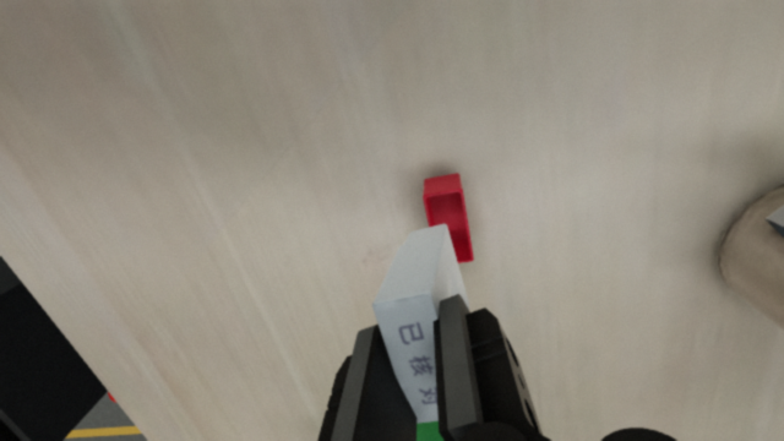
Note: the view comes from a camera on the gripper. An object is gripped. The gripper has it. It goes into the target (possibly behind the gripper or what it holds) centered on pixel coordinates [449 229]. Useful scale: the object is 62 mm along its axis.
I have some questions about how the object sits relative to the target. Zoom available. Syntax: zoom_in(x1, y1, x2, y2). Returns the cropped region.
zoom_in(230, 41, 630, 441)
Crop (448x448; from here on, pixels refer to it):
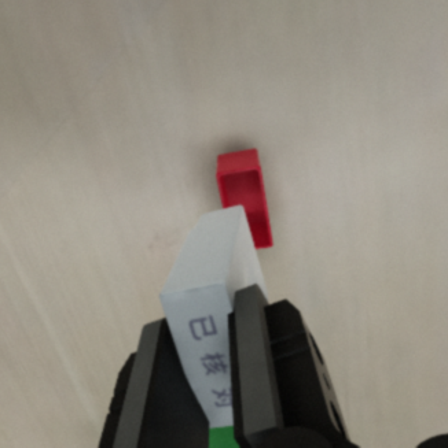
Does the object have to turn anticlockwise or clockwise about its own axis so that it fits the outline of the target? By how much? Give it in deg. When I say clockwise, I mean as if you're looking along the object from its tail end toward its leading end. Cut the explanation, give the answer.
6° clockwise
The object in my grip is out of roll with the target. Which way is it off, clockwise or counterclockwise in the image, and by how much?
Counterclockwise, by 6°.
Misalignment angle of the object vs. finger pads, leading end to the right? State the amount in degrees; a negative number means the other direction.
+1
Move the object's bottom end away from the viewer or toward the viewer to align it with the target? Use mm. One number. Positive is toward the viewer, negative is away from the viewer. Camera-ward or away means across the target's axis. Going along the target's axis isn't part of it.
+2.8
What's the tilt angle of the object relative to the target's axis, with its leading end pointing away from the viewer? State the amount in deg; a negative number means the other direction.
+13
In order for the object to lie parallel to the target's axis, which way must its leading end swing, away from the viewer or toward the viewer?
Toward
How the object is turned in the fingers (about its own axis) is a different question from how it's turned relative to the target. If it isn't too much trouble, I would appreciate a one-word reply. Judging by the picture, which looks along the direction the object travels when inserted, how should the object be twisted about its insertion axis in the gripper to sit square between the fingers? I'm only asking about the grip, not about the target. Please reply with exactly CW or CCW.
CCW
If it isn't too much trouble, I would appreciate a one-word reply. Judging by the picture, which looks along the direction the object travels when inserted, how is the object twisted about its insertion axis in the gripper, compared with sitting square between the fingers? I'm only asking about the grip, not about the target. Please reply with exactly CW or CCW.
CW
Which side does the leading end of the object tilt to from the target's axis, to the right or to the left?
Right
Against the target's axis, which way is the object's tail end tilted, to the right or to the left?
Left
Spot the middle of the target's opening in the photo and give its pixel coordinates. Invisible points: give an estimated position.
[245, 211]
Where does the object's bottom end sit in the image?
[234, 255]
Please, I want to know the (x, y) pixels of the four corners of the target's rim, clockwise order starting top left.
[218, 175], [258, 168], [271, 245], [233, 250]
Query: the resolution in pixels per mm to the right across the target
2.5
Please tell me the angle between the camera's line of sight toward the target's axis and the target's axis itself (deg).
27
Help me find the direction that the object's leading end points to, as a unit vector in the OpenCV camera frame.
[0.19, -0.23, 0.95]
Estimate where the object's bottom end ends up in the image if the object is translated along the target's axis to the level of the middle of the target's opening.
[233, 218]
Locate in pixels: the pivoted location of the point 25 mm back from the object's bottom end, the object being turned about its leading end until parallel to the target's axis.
[236, 301]
